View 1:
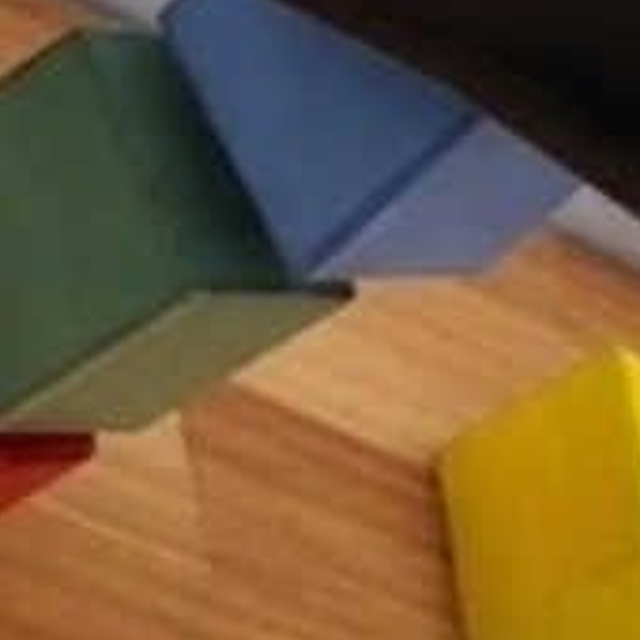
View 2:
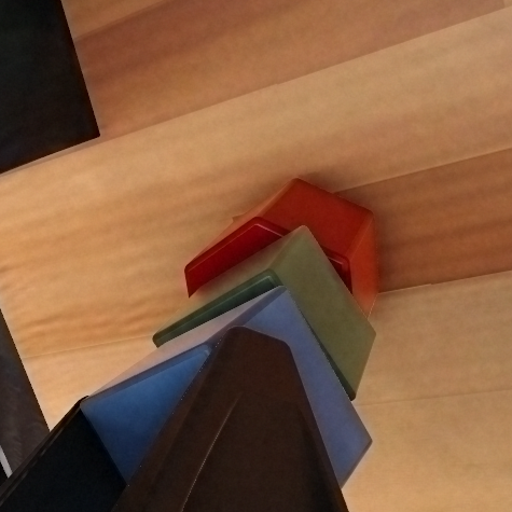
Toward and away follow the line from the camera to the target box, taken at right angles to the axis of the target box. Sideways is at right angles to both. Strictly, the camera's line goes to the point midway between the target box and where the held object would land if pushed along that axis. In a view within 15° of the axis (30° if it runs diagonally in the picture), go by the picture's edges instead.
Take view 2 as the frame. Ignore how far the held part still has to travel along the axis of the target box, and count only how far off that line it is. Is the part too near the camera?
Yes
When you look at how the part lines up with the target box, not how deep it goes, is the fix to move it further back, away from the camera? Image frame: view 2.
Yes
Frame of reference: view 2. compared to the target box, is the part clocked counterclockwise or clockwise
clockwise
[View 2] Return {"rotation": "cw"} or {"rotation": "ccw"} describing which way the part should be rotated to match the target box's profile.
{"rotation": "ccw"}
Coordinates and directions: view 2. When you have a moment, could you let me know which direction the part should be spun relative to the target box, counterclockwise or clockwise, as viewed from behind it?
Counterclockwise
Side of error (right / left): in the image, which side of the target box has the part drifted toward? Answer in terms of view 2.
Right
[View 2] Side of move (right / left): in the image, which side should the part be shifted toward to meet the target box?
Left
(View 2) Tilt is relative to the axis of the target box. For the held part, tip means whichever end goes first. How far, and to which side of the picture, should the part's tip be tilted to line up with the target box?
9° to the left
